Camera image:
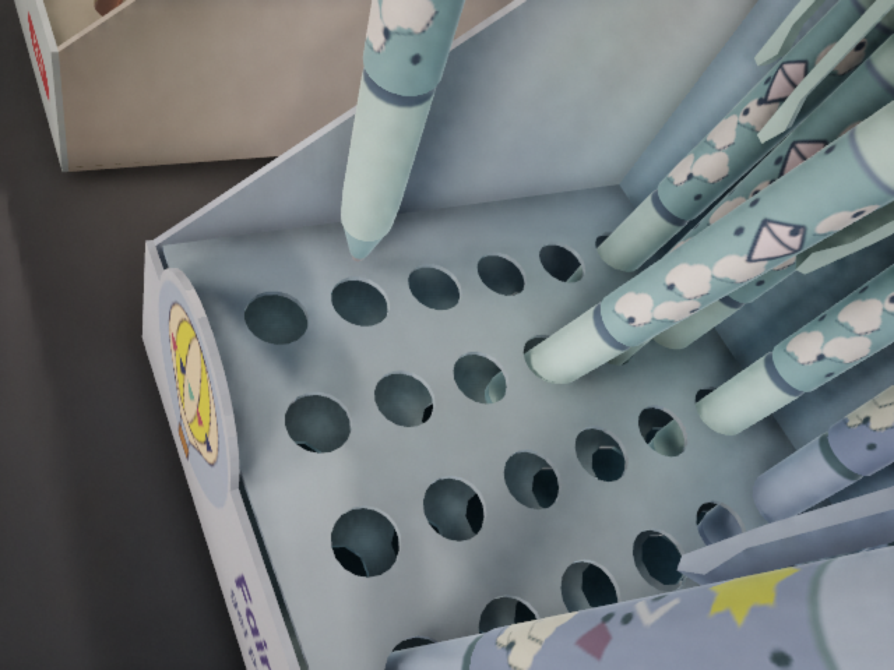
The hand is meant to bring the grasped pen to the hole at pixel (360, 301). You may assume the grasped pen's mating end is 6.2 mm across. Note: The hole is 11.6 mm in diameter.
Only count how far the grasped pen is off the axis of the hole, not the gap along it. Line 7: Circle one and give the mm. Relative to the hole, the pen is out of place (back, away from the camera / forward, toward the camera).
Back, away from the camera, 7 mm
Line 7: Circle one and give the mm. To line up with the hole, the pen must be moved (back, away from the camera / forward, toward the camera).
Forward, toward the camera, 7 mm
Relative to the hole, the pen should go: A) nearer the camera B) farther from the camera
A
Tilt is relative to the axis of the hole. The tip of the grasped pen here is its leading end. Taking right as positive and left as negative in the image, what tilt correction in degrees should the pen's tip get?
-4°
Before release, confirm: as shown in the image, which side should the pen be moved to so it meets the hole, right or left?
Right
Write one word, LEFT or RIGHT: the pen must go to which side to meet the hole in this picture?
RIGHT
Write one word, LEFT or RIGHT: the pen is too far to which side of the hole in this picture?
LEFT
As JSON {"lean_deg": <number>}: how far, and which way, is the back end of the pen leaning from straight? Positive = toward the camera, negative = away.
{"lean_deg": 11}
